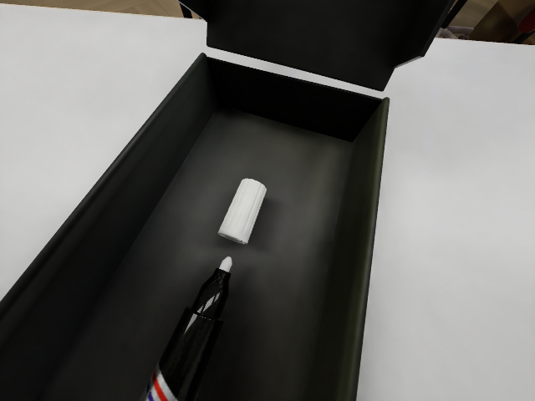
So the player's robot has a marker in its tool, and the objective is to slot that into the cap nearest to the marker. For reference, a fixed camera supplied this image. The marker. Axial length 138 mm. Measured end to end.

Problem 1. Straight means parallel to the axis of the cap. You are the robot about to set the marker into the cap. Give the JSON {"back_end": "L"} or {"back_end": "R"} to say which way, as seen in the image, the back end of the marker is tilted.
{"back_end": "L"}
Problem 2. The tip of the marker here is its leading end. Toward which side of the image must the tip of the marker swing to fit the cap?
Left
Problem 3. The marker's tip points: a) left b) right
b
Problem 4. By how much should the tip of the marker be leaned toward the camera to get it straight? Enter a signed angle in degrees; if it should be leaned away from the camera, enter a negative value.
9°
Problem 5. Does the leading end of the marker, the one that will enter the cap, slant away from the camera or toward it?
away
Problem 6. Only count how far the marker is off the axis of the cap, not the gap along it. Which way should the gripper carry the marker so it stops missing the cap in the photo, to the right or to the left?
It should carry it to the left.
